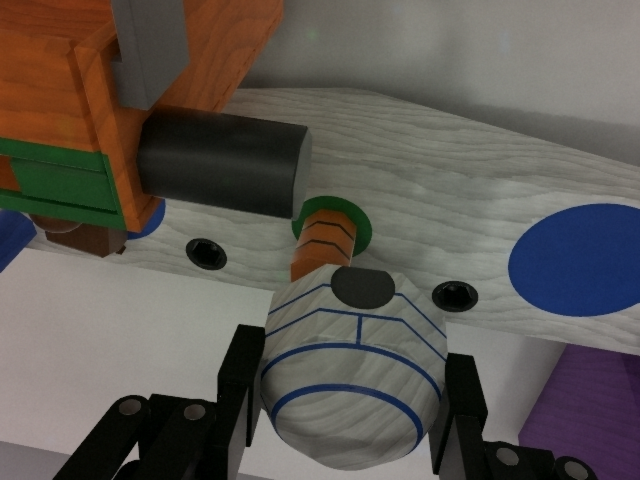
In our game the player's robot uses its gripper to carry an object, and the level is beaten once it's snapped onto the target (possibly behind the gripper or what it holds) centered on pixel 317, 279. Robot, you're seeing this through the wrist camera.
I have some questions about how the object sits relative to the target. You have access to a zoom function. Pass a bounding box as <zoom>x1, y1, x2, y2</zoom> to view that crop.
<zoom>160, 130, 510, 480</zoom>
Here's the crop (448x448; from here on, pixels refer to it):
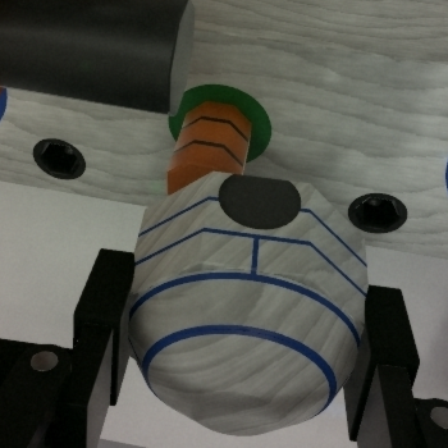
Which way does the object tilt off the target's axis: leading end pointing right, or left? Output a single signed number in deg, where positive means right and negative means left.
-4
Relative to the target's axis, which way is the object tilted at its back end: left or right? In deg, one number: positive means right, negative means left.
4
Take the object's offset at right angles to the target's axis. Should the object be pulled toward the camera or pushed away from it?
pushed
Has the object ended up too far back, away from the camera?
No
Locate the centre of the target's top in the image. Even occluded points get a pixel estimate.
[201, 191]
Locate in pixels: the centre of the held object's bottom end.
[249, 251]
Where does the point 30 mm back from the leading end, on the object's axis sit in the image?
[235, 409]
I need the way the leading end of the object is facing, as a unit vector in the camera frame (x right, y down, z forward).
[0.12, -0.65, 0.75]
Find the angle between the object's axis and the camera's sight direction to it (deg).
50°
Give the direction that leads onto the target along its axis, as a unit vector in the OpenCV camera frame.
[0.18, -0.64, 0.75]
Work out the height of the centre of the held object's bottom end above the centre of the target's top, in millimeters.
17.3 mm
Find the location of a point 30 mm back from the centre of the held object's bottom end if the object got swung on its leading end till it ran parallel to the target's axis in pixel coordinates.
[221, 406]
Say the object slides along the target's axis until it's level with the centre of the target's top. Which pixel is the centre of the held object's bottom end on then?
[261, 185]
